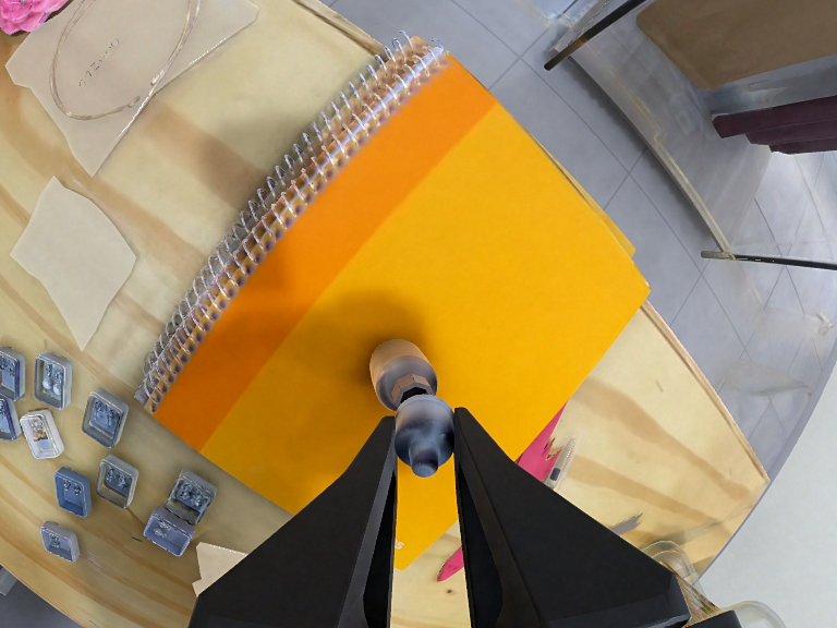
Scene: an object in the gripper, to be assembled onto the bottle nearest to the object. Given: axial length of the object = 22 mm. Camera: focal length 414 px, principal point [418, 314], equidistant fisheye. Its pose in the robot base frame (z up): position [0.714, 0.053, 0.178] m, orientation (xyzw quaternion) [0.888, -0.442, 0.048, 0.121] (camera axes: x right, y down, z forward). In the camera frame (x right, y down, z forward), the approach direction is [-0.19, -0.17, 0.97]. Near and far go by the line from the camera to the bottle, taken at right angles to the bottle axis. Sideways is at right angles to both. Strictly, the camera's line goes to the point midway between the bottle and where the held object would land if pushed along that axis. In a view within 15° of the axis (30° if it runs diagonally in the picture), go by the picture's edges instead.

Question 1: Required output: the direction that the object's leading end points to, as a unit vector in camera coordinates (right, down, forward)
[0.01, -0.30, 0.95]
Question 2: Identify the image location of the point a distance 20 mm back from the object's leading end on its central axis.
[425, 464]
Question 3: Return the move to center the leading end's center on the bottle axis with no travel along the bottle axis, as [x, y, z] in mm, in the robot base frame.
[0.4, 0.6, 0.0]
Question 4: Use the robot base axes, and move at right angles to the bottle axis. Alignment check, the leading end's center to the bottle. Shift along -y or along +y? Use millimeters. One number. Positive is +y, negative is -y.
+1
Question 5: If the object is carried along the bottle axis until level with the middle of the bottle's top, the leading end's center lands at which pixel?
[416, 403]
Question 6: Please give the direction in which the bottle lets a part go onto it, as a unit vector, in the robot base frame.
[0.00, 0.00, -1.00]
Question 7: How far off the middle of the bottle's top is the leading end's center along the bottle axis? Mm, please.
13 mm
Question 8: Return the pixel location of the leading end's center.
[425, 420]
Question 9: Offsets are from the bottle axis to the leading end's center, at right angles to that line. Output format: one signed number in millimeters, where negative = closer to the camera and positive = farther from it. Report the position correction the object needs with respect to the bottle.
-1
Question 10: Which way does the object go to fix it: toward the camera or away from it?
Toward the camera, 1 mm.
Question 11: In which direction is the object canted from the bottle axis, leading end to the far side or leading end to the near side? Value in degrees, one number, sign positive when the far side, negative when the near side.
-2
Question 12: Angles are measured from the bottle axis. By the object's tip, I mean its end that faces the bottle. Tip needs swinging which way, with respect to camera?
Away from the camera.
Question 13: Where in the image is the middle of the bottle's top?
[416, 401]
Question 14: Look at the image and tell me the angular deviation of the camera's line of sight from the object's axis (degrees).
32°
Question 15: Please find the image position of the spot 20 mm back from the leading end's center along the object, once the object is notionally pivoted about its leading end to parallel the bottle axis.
[442, 455]
